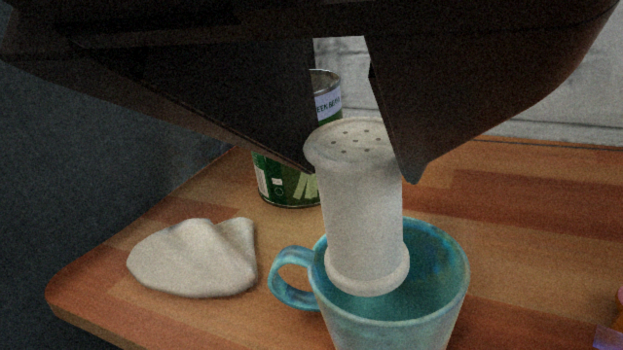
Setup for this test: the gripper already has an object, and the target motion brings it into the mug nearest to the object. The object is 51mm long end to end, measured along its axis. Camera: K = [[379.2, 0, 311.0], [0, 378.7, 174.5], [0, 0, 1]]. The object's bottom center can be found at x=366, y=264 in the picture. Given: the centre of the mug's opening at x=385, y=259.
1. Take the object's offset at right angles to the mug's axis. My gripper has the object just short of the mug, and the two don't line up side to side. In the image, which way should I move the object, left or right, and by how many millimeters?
Right, 7 mm
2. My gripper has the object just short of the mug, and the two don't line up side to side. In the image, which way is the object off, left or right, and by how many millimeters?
Left, 7 mm
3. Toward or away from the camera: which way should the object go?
Away from the camera
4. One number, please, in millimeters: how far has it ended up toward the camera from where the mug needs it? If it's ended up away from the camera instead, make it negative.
+7 mm
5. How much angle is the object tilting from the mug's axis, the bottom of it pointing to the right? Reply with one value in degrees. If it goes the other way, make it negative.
0.9
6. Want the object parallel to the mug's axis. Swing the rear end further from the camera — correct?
yes
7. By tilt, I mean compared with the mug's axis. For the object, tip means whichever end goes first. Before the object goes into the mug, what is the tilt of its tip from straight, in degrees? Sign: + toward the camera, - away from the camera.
-5.3°
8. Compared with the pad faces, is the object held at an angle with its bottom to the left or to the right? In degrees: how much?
0.0°
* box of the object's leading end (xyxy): [325, 235, 409, 298]
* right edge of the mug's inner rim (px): x=463, y=258
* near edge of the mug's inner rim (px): x=390, y=320
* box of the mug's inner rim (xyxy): [312, 216, 465, 320]
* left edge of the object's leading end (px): x=325, y=264
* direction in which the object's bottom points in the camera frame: [0.14, 0.82, 0.55]
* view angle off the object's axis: 42.4°
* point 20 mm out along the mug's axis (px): x=383, y=215
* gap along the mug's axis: 4 mm
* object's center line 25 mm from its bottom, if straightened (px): x=363, y=205
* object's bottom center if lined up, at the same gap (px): x=385, y=251
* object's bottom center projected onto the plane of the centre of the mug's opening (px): x=367, y=271
